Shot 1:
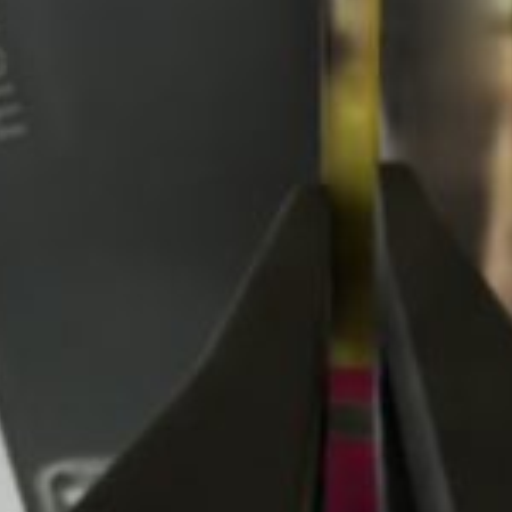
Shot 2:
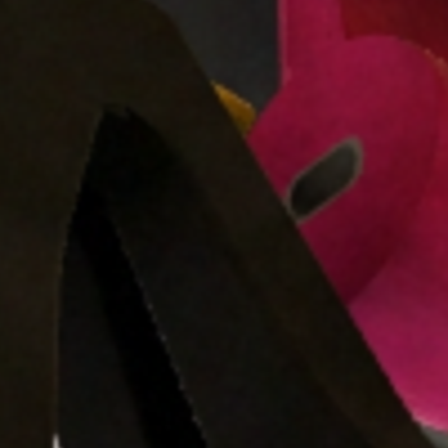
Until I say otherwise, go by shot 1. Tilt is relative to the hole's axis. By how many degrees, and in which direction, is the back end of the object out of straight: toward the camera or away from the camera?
3°, away from the camera

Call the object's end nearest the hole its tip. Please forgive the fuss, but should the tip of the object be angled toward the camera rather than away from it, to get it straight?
No
